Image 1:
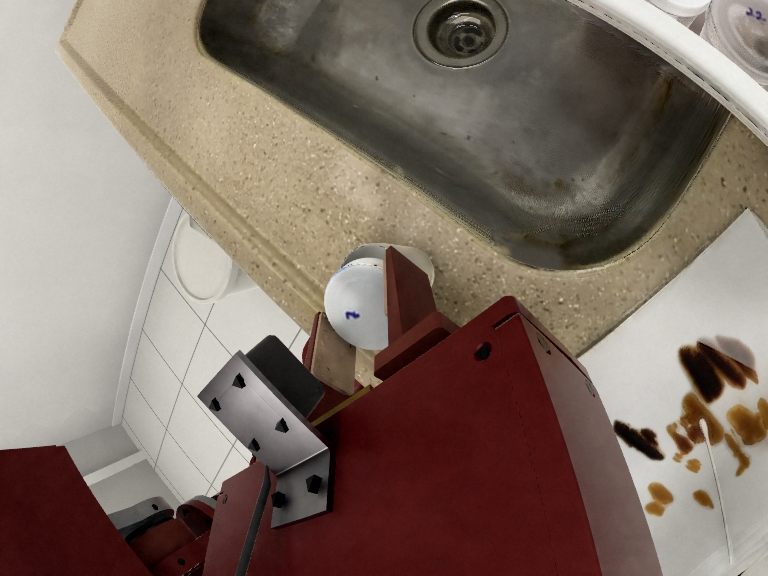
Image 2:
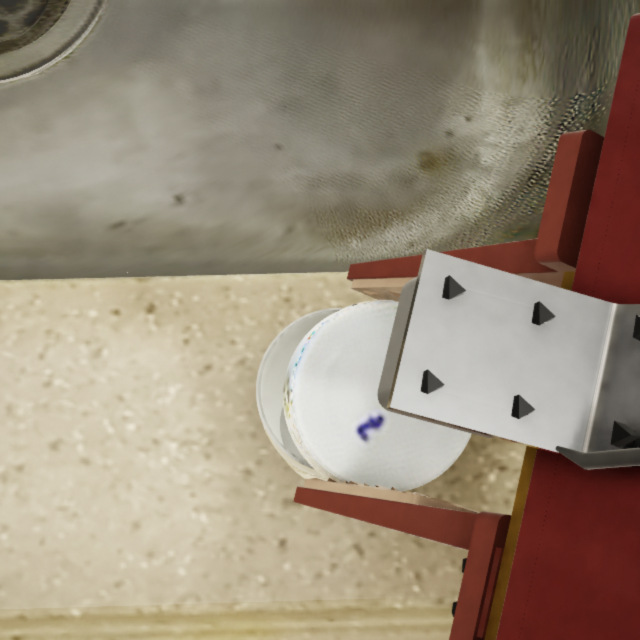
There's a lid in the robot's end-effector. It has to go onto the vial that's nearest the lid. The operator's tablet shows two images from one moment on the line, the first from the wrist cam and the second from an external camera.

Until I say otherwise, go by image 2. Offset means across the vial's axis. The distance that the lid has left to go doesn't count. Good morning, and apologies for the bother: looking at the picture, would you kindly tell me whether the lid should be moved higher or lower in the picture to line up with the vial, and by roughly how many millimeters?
Higher, by 4 mm

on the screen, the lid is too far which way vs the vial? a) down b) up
a

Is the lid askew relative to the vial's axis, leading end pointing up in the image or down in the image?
Up

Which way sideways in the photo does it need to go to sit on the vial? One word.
left

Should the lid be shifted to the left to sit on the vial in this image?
Yes

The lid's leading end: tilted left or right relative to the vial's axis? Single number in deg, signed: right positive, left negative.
-12

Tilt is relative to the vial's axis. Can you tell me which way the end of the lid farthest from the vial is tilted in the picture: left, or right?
Right
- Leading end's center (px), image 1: [373, 301]
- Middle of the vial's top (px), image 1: [371, 283]
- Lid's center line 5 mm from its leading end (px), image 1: [369, 305]
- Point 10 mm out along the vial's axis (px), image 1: [362, 285]
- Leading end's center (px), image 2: [376, 398]
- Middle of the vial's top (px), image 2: [340, 389]
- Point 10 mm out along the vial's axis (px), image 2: [340, 380]
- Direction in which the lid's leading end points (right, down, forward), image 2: [-0.20, 0.12, 0.97]
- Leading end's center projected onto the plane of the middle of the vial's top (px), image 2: [375, 404]
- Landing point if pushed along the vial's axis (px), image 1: [379, 299]

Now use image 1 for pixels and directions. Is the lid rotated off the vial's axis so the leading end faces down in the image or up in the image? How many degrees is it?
Up, 14°

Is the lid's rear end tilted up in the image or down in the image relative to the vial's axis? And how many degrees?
Down, 14°
